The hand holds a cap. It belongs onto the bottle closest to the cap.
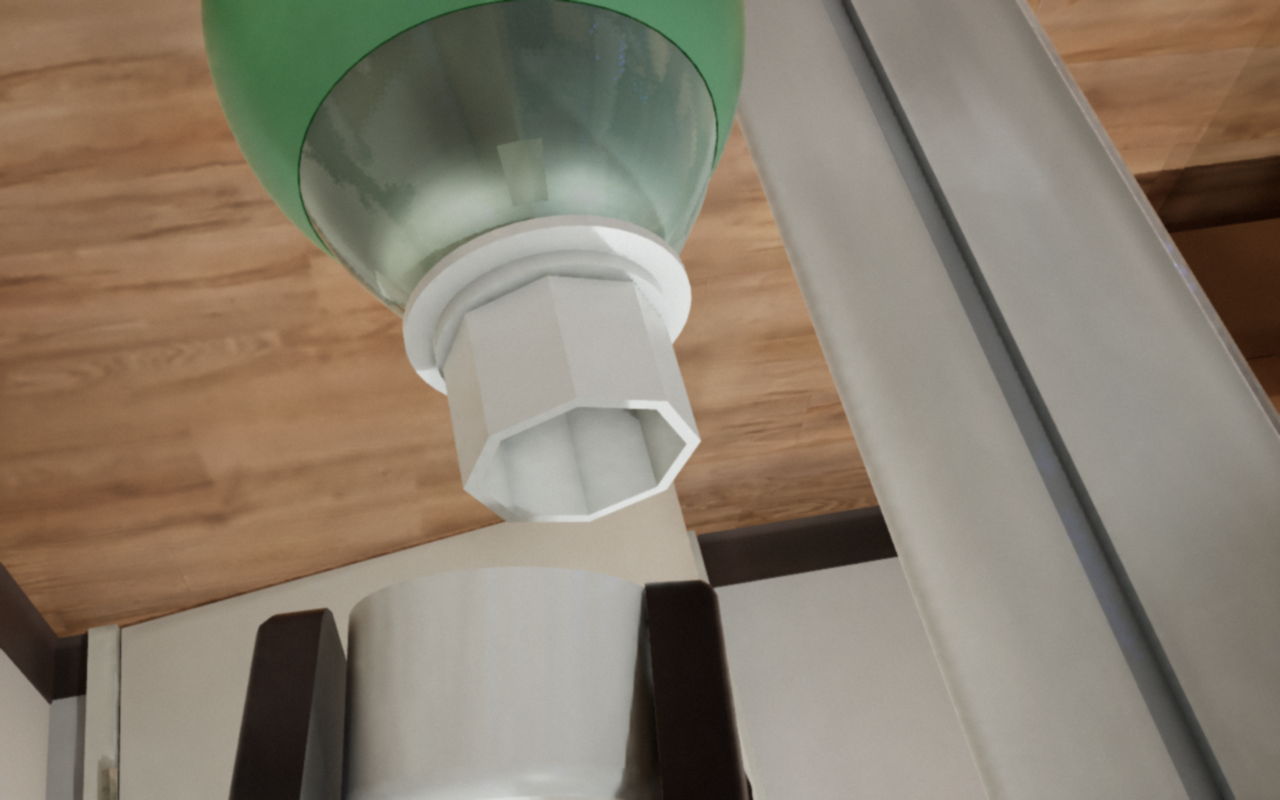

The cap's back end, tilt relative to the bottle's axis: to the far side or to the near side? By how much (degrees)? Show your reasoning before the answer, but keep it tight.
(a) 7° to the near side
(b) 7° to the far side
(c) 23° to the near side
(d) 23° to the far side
If it were straight, the cap would be seen about 66° from end-on
It's seen about 73° from end-on
Its back end leans 73 - 66 = 7° to the far side, so its leading end points to the near side
Final answer: b
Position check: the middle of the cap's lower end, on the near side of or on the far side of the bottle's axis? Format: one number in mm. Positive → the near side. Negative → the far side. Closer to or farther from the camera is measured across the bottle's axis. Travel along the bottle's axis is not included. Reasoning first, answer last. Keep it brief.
Leading end at (507,618), bottle at (584,465)
Gap along the axis ≈ 14.0 mm
Pushed straight on, it lands at (486,494)
Its miss has a component of 9.1 px to the far side
Scale that way ≈ 4.92 px/mm
Offset = 9.1 / 4.92 = 1.8 mm
Final answer: -1.8
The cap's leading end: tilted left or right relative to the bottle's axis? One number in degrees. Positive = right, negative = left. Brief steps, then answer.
Leading end at (507,618)
10 mm back along its center line: (509,722)
If it were straight, that would be at (524,716)
The difference has a component of 16.5 px left
At about 10.87 px/mm, that's 16.5 / 10.87 = 1.5 mm
Its back end leans asin(1.5 / 10) = 9° that way, so its leading end points right
Final answer: +9
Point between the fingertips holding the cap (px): (507,656)
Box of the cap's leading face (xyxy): [349, 566, 661, 660]
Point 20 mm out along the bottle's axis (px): (624,645)
